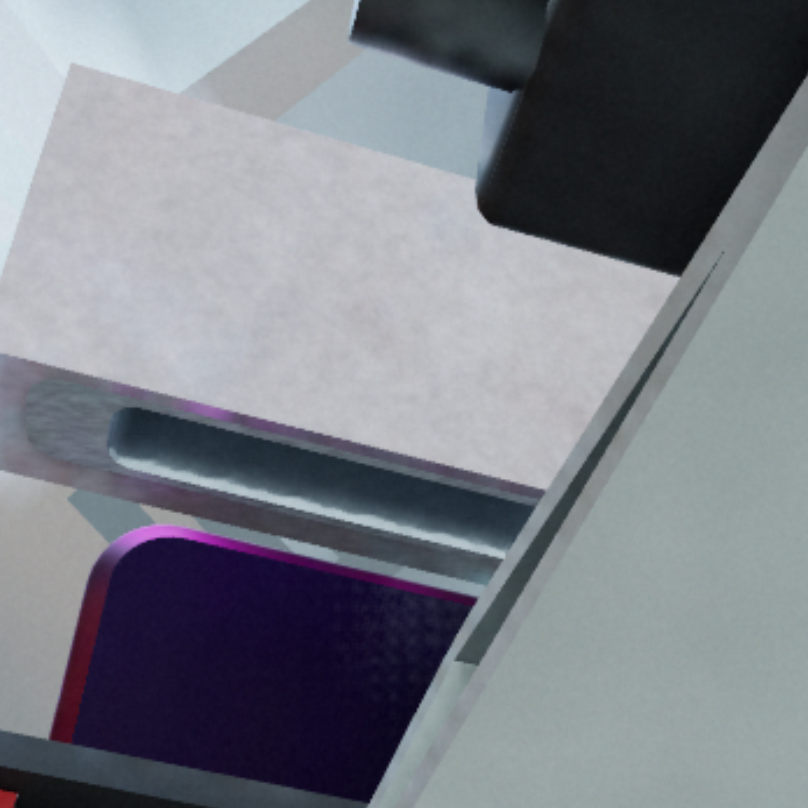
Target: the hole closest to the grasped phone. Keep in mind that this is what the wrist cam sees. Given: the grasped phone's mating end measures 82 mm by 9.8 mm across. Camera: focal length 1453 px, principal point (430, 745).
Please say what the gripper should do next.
Swing the grasped phone's rear end 7° towards the camera, pivoting on its leading end. Move the grasped phone 2.5 mm right and 12.4 mm towards the camera. Then push it straight in.
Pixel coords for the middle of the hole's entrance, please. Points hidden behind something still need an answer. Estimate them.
(423, 509)
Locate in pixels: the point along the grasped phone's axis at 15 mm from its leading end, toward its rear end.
(380, 681)
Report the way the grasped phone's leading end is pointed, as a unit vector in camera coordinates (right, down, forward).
[0.13, -0.92, 0.37]
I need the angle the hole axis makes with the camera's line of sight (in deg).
52
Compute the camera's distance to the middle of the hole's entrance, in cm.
19.9 cm
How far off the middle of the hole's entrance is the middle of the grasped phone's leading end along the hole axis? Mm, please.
4.2 mm
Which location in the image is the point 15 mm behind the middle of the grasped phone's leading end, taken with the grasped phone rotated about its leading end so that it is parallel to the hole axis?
(383, 675)
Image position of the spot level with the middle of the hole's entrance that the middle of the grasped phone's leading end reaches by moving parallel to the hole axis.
(398, 561)
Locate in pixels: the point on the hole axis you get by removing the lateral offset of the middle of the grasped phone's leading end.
(420, 534)
